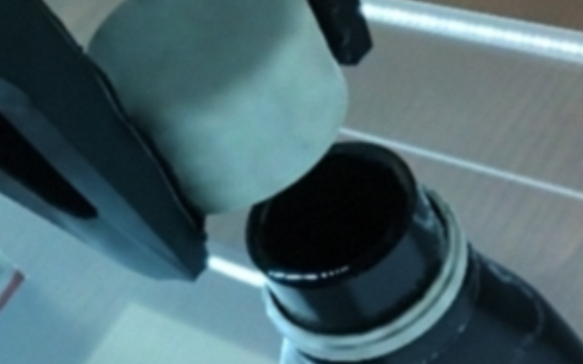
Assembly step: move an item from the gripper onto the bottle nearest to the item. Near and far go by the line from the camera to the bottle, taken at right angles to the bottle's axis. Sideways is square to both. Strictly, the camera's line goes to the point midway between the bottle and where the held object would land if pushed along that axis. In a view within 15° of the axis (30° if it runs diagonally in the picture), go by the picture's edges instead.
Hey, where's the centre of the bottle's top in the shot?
(327, 210)
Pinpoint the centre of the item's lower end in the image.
(234, 125)
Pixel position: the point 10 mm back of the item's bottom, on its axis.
(204, 69)
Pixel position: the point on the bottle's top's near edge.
(365, 268)
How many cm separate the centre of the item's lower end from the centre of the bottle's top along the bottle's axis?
2.06 cm
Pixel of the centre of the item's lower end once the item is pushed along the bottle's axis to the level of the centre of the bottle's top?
(297, 222)
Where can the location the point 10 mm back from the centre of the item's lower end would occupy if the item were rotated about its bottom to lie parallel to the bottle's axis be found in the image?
(199, 73)
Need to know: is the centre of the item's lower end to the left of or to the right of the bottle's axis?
left
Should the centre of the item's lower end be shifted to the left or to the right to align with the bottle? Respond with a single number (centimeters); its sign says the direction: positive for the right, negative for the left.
+0.43
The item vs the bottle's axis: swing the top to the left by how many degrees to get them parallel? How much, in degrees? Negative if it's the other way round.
+4
